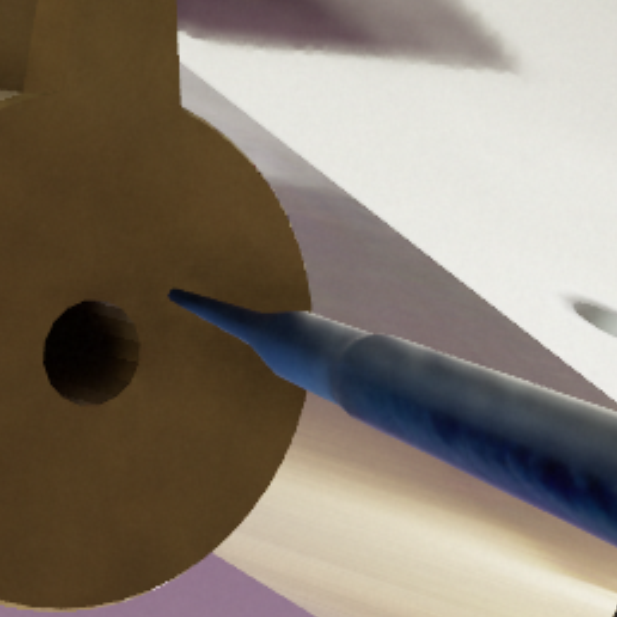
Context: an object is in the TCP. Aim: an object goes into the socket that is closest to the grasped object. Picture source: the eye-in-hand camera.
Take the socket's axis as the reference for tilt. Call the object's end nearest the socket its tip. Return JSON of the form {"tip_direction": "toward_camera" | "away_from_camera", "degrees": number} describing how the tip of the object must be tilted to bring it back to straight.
{"tip_direction": "toward_camera", "degrees": 1.7}
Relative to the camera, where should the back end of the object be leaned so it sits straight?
Away from the camera
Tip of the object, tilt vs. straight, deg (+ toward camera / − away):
-1.7°
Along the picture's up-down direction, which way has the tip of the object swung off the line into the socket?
Upward
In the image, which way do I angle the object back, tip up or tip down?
Tip down
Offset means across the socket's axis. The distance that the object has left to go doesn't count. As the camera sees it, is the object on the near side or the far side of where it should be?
the far side
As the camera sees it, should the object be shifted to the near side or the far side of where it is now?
the near side
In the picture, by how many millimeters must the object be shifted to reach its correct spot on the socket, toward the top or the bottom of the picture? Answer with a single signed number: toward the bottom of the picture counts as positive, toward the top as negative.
+5.4 mm
